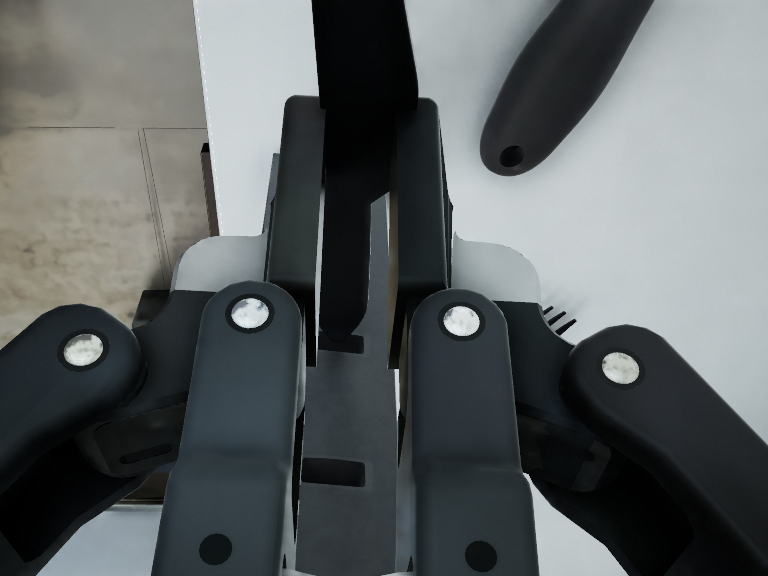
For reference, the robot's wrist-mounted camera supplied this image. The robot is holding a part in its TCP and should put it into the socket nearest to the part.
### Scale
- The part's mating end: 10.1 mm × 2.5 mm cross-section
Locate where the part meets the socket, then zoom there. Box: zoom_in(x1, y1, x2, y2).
zoom_in(260, 220, 420, 380)
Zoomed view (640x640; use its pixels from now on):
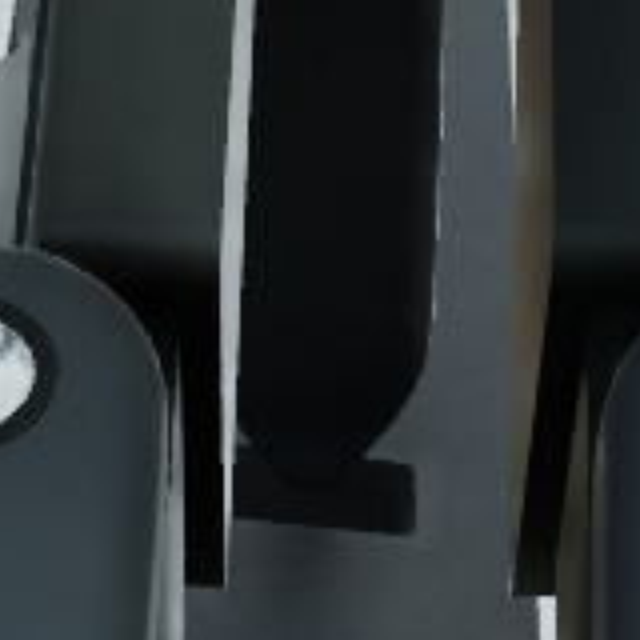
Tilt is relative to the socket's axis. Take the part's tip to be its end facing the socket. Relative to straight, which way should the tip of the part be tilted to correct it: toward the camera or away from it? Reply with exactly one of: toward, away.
toward
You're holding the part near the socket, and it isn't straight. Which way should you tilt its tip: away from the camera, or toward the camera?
toward
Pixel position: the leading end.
(307,472)
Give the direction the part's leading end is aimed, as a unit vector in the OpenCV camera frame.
[-0.07, 0.34, 0.94]
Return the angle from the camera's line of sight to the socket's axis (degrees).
47.8°
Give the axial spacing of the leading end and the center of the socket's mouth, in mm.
1.7 mm
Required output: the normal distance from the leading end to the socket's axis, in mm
0.3 mm
